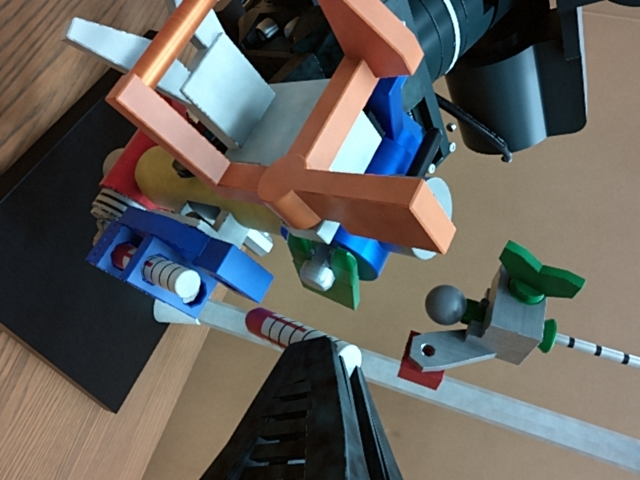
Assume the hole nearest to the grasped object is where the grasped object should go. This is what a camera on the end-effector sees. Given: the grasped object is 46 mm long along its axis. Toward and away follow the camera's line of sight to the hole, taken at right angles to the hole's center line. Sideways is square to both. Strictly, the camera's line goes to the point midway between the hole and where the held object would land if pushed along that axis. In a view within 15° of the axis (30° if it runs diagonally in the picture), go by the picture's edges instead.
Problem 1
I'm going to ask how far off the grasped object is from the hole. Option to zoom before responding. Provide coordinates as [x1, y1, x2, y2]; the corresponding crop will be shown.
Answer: [140, 190, 340, 390]
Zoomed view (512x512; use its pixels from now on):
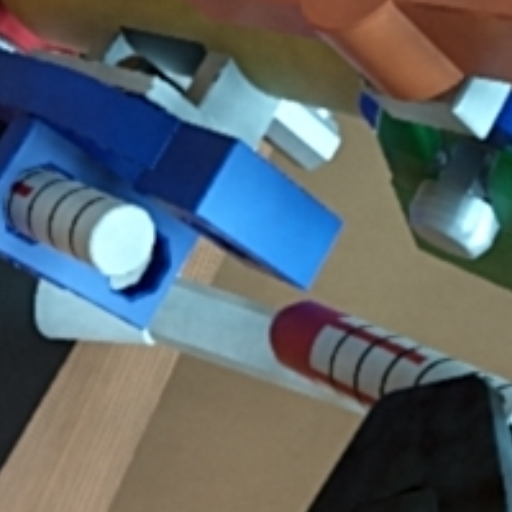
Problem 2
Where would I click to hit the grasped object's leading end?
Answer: (290, 329)
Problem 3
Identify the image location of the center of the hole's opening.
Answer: (139, 264)
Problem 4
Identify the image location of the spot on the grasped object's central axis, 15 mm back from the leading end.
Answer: (356, 360)
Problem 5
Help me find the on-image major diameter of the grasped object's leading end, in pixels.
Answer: 63 px
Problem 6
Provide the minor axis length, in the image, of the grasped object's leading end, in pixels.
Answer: 50 px
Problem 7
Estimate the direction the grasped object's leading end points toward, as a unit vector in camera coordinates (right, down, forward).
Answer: [-0.63, -0.11, 0.77]
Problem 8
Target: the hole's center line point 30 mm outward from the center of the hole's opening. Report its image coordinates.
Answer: (274, 324)
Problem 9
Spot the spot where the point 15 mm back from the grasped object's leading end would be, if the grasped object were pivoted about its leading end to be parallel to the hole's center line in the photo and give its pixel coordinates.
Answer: (374, 367)
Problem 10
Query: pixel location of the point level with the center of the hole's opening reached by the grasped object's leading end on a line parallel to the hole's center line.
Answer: (131, 259)
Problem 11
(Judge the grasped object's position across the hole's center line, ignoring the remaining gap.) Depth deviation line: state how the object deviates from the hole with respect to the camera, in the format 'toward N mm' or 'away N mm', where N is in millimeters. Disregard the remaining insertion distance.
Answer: toward 1.8 mm
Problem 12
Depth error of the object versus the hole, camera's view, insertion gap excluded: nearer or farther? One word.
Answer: nearer
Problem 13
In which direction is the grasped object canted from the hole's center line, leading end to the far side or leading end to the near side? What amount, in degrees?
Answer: far side, 12°
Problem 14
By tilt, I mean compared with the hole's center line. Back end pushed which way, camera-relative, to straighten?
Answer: Away from the camera.
